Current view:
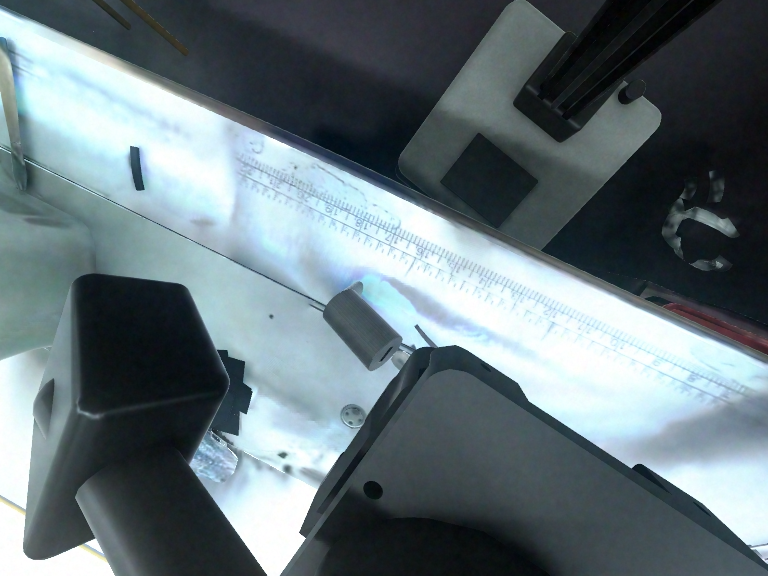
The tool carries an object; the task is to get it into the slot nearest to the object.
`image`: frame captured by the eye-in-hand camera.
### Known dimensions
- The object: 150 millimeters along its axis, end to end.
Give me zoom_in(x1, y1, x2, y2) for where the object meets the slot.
zoom_in(340, 300, 440, 400)
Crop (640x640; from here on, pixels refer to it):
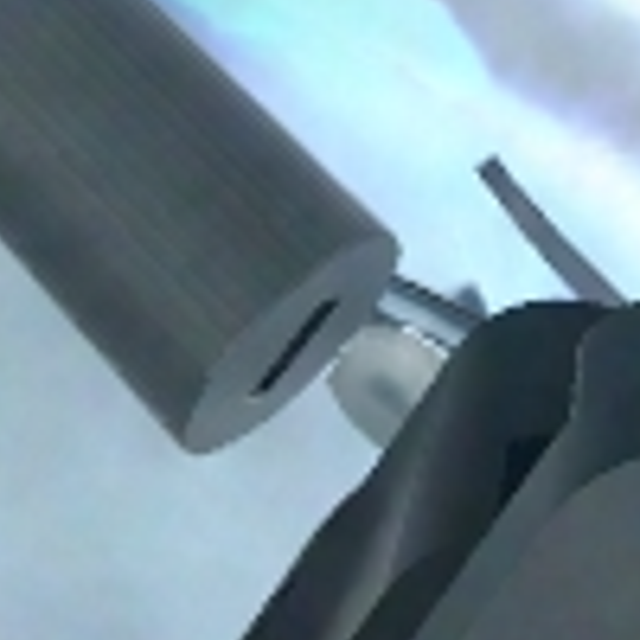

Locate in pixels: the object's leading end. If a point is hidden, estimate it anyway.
[348, 347]

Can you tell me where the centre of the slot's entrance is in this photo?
[295, 347]

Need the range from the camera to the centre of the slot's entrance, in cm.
16.7 cm

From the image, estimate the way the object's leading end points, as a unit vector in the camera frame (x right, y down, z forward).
[-0.76, -0.56, 0.34]

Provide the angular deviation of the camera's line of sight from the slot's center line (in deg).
75

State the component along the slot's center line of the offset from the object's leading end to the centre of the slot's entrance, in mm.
3.8

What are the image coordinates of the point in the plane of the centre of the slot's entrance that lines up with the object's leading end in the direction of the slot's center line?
[321, 319]

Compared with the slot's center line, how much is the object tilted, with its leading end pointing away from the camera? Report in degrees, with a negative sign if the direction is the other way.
-4

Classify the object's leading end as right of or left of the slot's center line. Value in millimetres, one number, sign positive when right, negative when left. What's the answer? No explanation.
3.6

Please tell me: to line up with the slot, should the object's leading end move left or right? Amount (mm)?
3.6 mm left

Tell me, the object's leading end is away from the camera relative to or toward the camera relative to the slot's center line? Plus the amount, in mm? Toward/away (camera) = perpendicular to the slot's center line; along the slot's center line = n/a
Can't tell exactly from this view: probably between 8.0 mm toward and 3.0 mm away. A closer look or another angle would help.
